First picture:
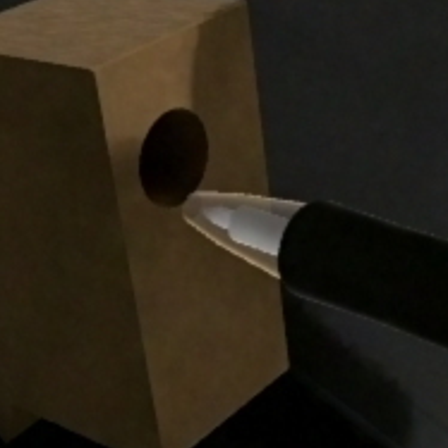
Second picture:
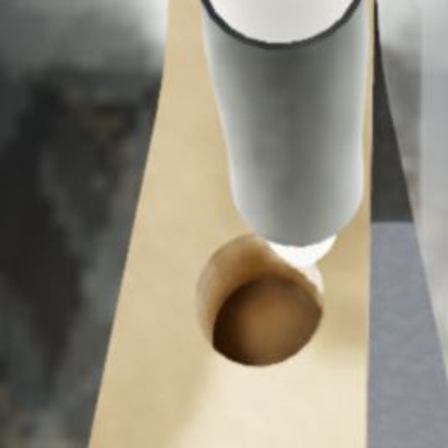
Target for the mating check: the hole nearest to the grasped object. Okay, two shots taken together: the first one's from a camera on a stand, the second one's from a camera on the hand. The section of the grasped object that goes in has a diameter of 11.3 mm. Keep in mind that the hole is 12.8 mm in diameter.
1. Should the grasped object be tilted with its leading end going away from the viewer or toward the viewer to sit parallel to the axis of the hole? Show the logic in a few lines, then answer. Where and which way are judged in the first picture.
If it were straight, the grasped object would be seen about 50° from end-on
It's seen about 53° from end-on
Its back end leans 53 - 50 = 3° away from the viewer, so its leading end points toward the viewer
So: Away
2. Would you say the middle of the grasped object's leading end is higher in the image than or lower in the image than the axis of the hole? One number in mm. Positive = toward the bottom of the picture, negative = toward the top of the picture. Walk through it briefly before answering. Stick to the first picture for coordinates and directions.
Leading end at [191, 206], hole at [174, 158]
Gap along the axis ≈ 6.0 mm
Pushed straight in, it lands at [155, 197]
Its miss has a component of 42.5 px toward the bottom of the picture
Scale that way ≈ 7.93 px/mm
Offset = 42.5 / 7.93 = 5.4 mm
So: 5.4
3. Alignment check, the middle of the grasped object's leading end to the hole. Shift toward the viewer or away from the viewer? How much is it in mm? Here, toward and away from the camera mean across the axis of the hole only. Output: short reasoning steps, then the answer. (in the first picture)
Leading end at [191, 206], hole at [174, 158]
Gap along the axis ≈ 6.0 mm
Pushed straight in, it lands at [155, 197]
Its miss has a component of 9.5 px toward the viewer
Scale that way ≈ 5.26 px/mm
Offset = 9.5 / 5.26 = 1.8 mm
So: Away, 1.8 mm
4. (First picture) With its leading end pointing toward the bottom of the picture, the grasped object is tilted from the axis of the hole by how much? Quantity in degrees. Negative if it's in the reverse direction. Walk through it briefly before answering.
Leading end at [191, 206]
20 mm back along its center line: [326, 252]
If it were straight, that would be at [326, 240]
The difference has a component of 11.7 px toward the bottom of the picture
At about 8.93 px/mm, that's 11.7 / 8.93 = 1.3 mm
Its back end leans asin(1.3 / 20) = 4° that way, so its leading end points toward the top of the picture
So: -4
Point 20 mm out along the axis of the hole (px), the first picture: [302, 186]
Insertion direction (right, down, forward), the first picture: [-0.76, -0.20, 0.62]
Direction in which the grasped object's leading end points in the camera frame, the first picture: [-0.77, -0.27, 0.58]
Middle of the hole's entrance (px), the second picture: [259, 298]
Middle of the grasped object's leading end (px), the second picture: [302, 247]
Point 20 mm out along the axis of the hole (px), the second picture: [246, 250]
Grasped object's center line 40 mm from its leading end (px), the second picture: [288, 73]
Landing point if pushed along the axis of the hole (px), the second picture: [304, 262]
